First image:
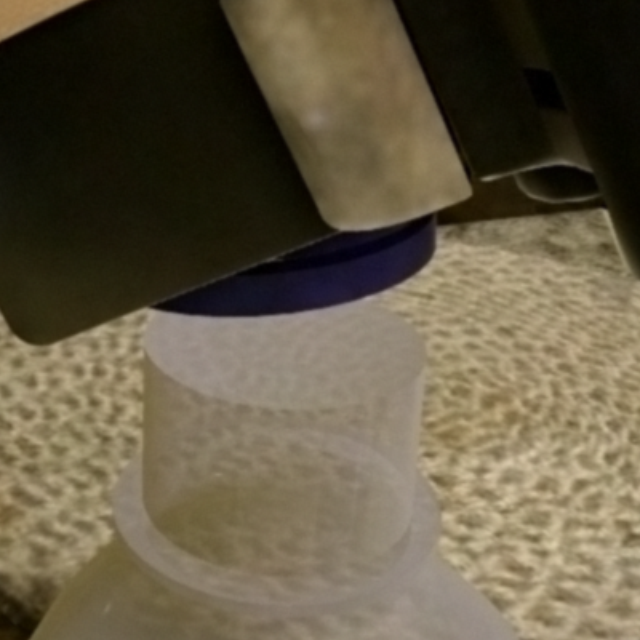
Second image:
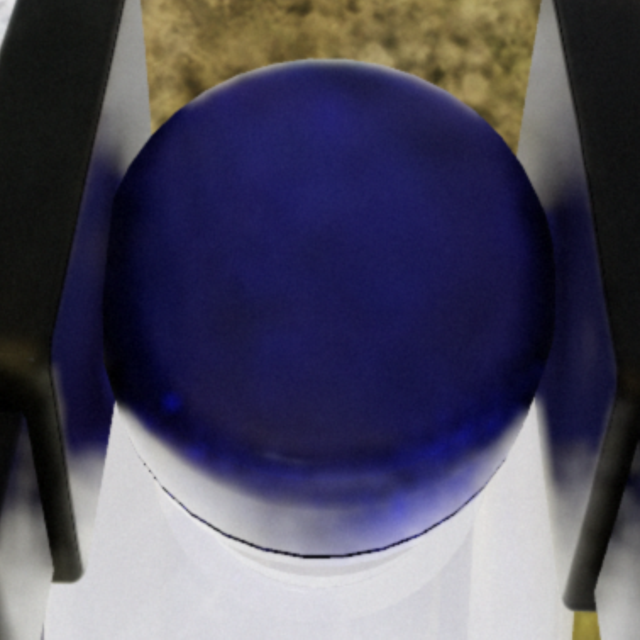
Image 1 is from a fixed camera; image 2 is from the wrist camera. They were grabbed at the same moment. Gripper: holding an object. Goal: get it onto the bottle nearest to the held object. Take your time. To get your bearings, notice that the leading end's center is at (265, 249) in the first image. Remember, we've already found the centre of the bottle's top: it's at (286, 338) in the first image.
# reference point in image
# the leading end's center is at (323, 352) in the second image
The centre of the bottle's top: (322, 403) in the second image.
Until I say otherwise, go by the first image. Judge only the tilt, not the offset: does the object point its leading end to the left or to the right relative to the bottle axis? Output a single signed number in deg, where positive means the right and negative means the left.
8

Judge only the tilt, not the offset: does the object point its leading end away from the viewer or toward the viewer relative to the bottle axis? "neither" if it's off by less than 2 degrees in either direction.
neither

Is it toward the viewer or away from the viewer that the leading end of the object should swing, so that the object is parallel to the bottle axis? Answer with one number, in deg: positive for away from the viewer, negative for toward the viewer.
1
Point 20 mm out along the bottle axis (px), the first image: (302, 130)
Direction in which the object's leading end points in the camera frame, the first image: [0.05, 0.95, 0.29]
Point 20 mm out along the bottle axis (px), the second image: (323, 357)
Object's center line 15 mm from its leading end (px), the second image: (325, 277)
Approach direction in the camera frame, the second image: [-0.01, 0.37, 0.93]
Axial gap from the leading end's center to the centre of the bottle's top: 9 mm
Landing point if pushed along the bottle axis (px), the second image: (322, 371)
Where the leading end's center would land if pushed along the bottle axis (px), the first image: (259, 334)
